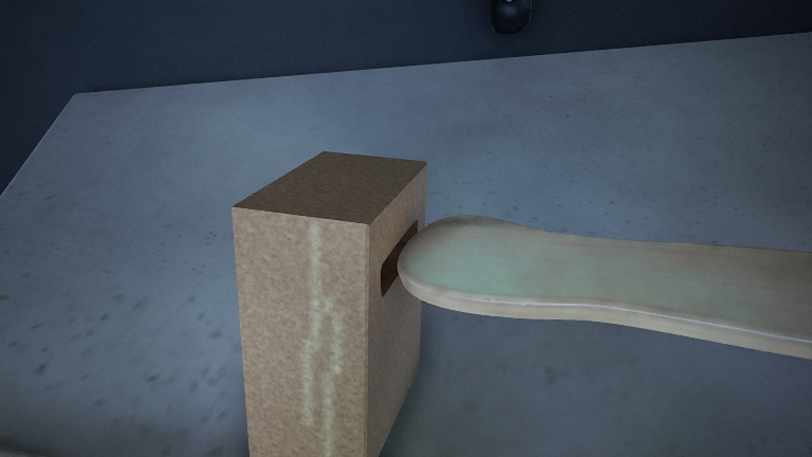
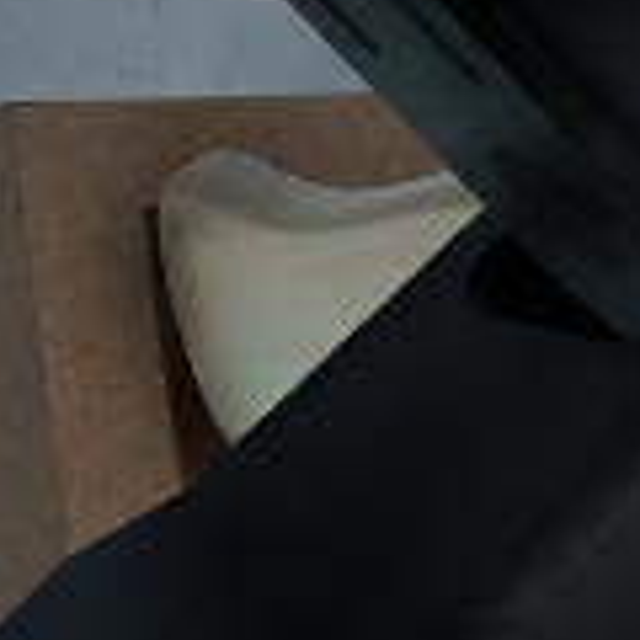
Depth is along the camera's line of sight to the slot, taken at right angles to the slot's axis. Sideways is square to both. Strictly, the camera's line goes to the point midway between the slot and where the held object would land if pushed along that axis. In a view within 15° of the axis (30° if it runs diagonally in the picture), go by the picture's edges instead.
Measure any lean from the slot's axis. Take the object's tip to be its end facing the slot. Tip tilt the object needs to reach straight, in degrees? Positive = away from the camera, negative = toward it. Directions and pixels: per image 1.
-16°
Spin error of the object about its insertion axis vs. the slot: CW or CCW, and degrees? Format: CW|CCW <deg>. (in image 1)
CCW 15
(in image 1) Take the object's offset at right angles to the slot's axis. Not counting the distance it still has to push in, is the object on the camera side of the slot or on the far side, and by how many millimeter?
On the far side, 2.6 mm.
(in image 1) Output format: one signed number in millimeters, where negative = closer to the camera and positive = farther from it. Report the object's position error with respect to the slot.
2.6
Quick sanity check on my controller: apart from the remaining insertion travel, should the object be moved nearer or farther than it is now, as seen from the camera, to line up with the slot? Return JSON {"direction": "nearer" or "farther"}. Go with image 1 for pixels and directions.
{"direction": "nearer"}
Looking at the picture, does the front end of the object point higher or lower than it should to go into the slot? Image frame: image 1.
lower
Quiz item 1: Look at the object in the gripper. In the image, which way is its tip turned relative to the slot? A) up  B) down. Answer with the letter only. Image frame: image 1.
B
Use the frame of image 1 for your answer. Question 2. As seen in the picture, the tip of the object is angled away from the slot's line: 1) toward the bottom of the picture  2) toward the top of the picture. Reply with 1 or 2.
1
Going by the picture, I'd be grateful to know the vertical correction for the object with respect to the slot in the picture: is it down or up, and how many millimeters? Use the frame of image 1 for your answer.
Down, 1.2 mm
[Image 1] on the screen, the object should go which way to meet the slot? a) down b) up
a
